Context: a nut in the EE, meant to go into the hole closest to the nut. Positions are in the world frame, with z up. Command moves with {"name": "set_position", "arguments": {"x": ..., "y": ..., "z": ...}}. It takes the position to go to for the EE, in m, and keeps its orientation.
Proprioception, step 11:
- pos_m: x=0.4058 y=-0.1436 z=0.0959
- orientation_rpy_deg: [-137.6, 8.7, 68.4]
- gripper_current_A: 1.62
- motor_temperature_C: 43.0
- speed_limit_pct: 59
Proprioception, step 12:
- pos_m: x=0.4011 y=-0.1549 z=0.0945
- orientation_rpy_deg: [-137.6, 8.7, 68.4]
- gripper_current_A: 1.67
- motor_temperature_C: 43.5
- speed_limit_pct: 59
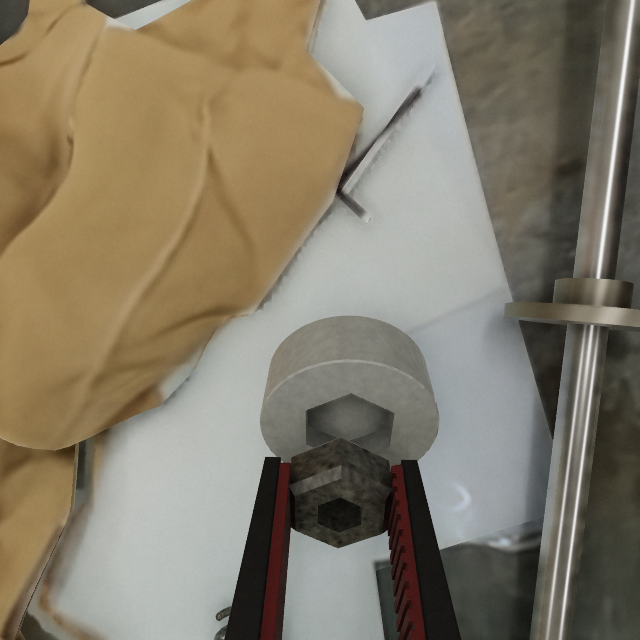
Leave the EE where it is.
{"name": "set_position", "arguments": {"x": 0.4011, "y": -0.1549, "z": 0.0945}}
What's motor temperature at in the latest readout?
43.5 C
